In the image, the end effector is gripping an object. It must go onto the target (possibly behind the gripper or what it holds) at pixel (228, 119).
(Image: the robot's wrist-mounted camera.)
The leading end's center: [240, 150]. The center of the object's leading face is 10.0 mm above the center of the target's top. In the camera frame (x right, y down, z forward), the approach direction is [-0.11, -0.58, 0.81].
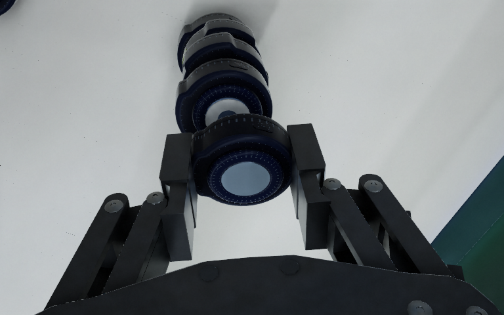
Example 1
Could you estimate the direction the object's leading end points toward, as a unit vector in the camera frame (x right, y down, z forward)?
[-0.07, -0.70, 0.71]

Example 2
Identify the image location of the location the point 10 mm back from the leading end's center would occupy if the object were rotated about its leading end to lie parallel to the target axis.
[243, 170]

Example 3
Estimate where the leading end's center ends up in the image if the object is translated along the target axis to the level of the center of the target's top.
[237, 132]

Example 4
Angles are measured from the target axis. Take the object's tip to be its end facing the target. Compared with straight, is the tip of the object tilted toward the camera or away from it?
The tip is tilted 9° toward the camera.

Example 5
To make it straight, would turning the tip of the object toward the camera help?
No

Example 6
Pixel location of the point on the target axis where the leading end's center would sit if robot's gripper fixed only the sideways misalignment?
[230, 137]

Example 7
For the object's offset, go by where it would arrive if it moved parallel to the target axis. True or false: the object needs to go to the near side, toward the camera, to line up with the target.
True

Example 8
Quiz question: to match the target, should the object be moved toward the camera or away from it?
Toward it

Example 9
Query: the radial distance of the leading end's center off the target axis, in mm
5.6
